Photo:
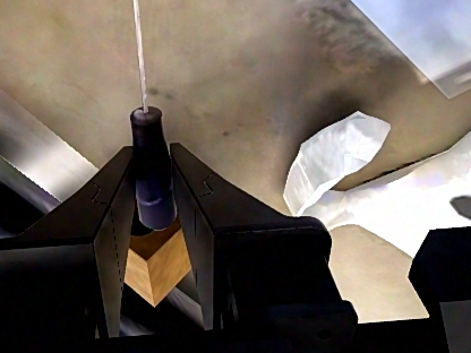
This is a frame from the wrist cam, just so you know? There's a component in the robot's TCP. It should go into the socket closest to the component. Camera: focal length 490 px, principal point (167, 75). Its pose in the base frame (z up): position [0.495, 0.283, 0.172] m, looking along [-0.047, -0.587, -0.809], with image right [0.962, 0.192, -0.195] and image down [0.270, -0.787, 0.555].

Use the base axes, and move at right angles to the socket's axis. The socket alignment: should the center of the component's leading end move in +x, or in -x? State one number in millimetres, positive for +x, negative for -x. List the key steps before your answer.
Move right ≈ -8.1 mm, along [0.90, 0.26, -0.35]
Move away from the camera ≈ 18.0 mm, along [-0.33, -0.10, -0.94]
x: -8.1 × 0.9 + 18.0 × -0.33 = -13.2 mm
Final answer: -13.2

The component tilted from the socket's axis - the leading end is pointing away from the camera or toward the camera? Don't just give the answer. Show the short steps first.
Leading end at (158, 221)
50 mm back along its center line: (147, 128)
If it were straight, that would be at (145, 130)
The difference has a component of 2.6 px away from the camera
At about 1.73 px/mm, that's 2.6 / 1.73 = 1.5 mm
Its rear end leans asin(1.5 / 50) = 2° that way, so its leading end points toward the camera
Final answer: toward

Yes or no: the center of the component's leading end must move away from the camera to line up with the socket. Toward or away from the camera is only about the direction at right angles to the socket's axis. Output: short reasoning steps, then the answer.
Leading end at (158, 221), socket at (140, 221)
Gap along the axis ≈ 18.5 mm
Pushed straight in, it lands at (162, 249)
Its miss has a component of 32.1 px toward the camera
Scale that way ≈ 1.78 px/mm
Offset = 32.1 / 1.78 = 18.0 mm
Final answer: yes

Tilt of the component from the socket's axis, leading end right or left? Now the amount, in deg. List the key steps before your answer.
Leading end at (158, 221)
50 mm back along its center line: (147, 128)
If it were straight, that would be at (145, 130)
The difference has a component of 2.6 px right
At about 2.73 px/mm, that's 2.6 / 2.73 = 1.0 mm
Its rear end leans asin(1.0 / 50) = 1° that way, so its leading end points left
Final answer: 1 deg left

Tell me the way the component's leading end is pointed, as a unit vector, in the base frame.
[0.27, -0.96, 0.03]

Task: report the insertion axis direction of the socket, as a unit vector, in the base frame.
[0.28, -0.96, 0.00]

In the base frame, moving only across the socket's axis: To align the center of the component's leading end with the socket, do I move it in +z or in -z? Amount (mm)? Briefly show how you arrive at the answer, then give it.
Move right ≈ -8.1 mm, along [0.90, 0.26, -0.35]
Move away from the camera ≈ 18.0 mm, along [-0.33, -0.10, -0.94]
z: -8.1 × -0.35 + 18.0 × -0.94 = -14.1 mm
Final answer: 14.1 mm -z
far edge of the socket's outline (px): (138, 207)
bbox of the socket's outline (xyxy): [122, 207, 158, 235]
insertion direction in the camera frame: [0.08, 0.83, 0.55]
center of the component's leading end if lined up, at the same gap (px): (135, 193)
